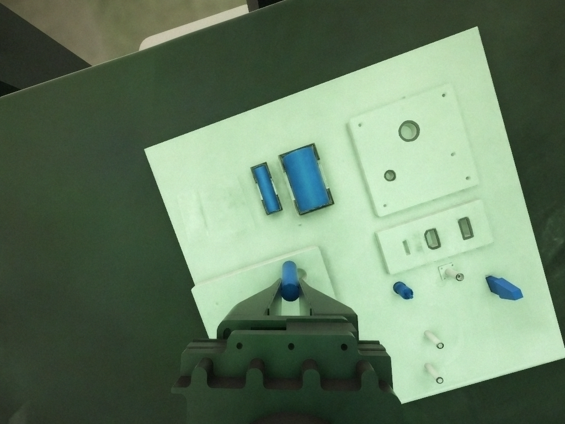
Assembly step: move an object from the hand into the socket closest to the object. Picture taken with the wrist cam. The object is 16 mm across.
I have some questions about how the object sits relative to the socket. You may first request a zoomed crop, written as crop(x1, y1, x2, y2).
crop(230, 220, 330, 320)
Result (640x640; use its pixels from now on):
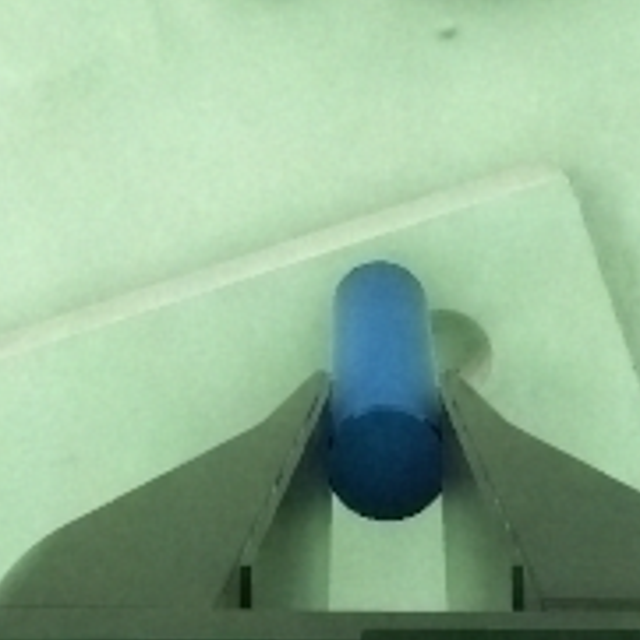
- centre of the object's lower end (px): (379, 305)
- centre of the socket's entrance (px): (443, 358)
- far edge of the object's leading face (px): (384, 350)
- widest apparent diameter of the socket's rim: 99 px
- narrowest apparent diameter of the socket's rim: 95 px
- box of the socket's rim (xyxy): [393, 311, 492, 406]
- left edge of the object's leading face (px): (332, 309)
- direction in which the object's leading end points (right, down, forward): [0.02, -0.11, 0.99]
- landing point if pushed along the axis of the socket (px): (379, 300)

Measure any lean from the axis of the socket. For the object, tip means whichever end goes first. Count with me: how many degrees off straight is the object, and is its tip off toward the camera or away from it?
3 degrees, toward the camera.

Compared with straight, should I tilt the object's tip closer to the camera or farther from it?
Farther from the camera.

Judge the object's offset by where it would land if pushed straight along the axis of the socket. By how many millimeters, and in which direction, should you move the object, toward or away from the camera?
11 mm away from the camera
